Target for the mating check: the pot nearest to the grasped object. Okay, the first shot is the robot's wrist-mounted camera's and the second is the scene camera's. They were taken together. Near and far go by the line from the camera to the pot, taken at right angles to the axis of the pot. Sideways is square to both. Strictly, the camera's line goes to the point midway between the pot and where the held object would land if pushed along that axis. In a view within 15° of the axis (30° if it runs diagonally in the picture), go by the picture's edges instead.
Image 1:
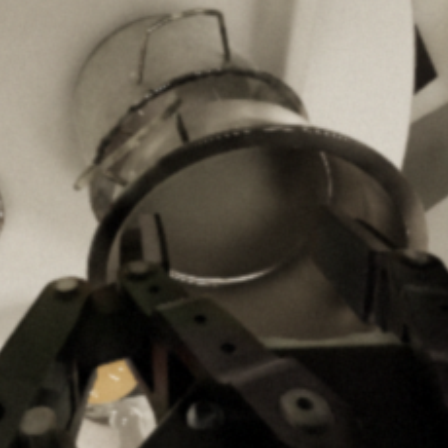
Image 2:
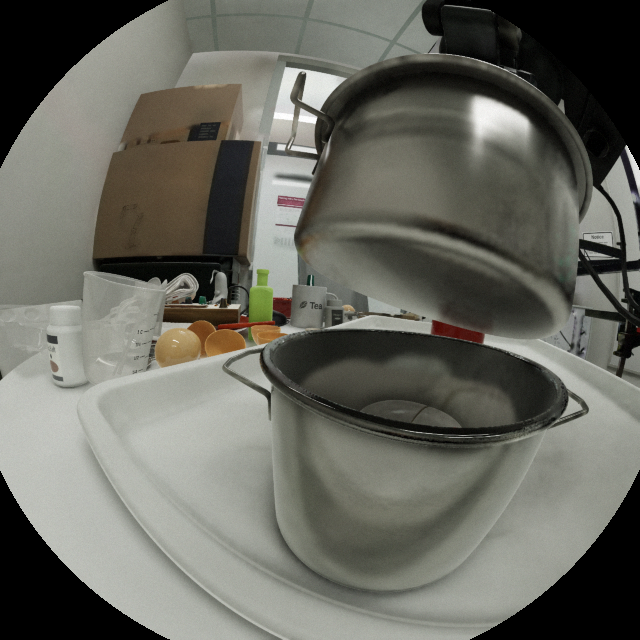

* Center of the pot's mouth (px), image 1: (203, 175)
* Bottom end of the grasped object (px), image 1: (223, 200)
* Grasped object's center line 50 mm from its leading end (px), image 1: (258, 293)
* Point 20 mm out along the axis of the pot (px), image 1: (222, 207)
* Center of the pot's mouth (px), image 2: (418, 354)
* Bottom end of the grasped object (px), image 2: (425, 301)
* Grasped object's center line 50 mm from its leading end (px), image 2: (452, 173)
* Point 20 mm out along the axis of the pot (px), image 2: (425, 291)
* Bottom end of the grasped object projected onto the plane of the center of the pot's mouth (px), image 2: (419, 355)
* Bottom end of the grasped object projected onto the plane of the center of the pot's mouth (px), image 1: (207, 173)

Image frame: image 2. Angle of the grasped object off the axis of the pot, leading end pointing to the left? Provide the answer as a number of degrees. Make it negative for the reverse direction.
11.1

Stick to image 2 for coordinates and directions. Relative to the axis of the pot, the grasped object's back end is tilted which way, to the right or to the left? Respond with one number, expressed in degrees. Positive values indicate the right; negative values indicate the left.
11.1

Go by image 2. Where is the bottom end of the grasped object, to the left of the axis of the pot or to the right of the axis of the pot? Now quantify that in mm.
0 mm

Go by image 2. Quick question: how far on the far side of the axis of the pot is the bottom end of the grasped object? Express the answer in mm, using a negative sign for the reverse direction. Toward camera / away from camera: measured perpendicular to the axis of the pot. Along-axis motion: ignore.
-2

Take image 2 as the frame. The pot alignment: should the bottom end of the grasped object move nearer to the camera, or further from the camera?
Further

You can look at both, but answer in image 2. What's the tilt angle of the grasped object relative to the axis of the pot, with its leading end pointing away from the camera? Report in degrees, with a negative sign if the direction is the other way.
-11.6

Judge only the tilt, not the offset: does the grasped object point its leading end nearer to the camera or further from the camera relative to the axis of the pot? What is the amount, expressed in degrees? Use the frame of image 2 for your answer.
Nearer, 11.6°

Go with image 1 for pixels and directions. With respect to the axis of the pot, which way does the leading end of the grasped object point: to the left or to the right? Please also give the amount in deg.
Right, 6.1°

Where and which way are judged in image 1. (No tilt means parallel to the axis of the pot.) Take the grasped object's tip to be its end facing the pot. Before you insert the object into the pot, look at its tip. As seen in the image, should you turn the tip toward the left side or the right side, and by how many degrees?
The left side, 6.1 degrees
